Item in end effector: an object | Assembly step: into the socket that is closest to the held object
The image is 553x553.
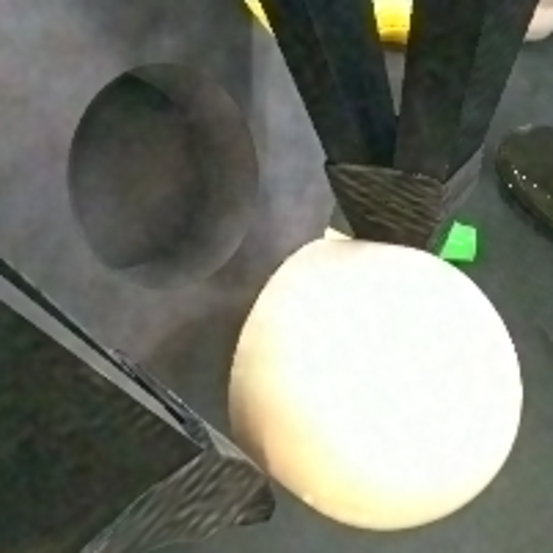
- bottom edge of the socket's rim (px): [151, 290]
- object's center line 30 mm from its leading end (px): [498, 424]
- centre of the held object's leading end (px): [305, 345]
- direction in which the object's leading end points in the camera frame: [-0.81, -0.20, 0.55]
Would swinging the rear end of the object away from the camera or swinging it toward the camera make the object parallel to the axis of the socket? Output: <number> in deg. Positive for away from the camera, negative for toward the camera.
-1
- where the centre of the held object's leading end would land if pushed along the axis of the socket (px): [193, 302]
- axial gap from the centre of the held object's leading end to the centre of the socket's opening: 29 mm
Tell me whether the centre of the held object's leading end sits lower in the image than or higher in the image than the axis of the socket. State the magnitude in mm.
lower, 22 mm
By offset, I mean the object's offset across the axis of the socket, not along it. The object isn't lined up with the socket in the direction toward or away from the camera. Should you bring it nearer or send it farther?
Nearer
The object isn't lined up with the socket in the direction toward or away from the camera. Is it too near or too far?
Too far
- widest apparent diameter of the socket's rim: 227 px
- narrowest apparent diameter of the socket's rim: 190 px
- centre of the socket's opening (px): [182, 183]
